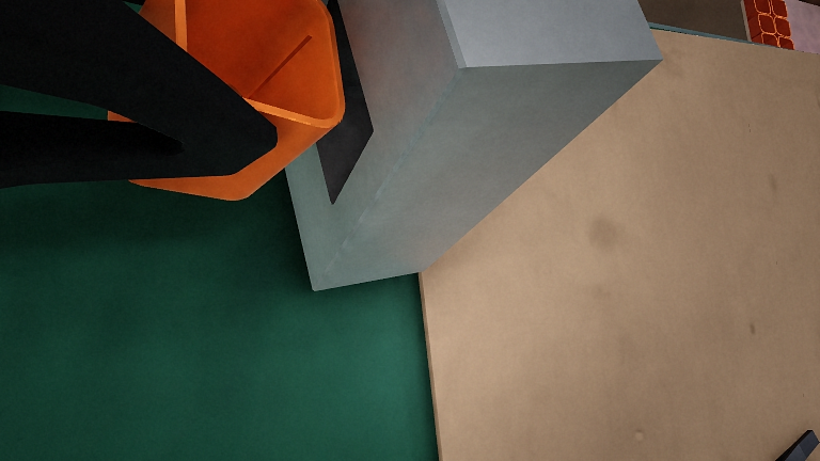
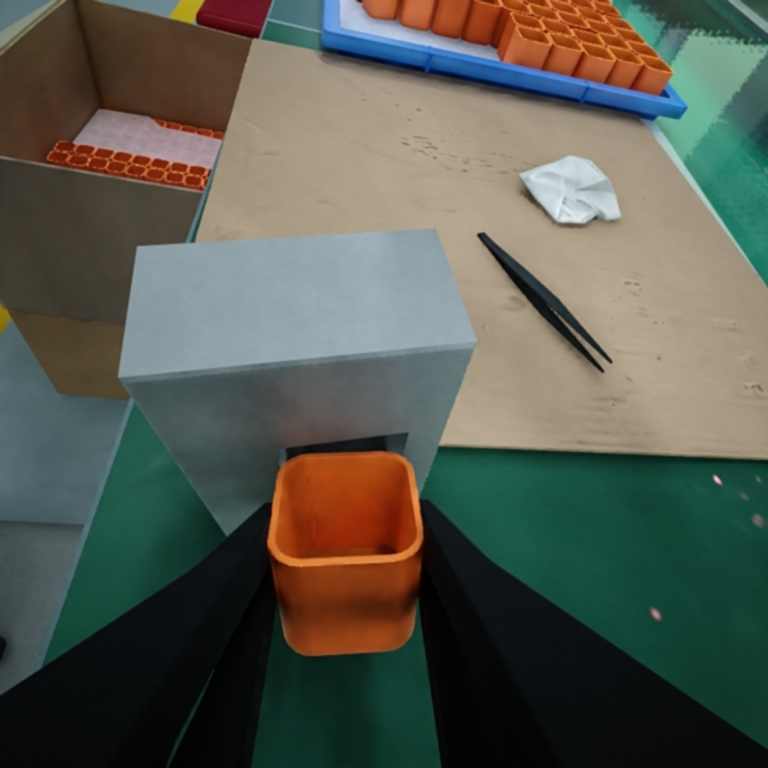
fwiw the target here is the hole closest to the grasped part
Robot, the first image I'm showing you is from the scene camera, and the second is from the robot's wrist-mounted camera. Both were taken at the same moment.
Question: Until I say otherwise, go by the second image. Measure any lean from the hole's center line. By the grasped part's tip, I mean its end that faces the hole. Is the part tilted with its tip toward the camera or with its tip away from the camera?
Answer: It's tilted 24.0° with its tip away from the camera.
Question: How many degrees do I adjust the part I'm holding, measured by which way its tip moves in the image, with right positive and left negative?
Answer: -5.6°
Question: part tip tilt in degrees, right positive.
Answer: 5.6
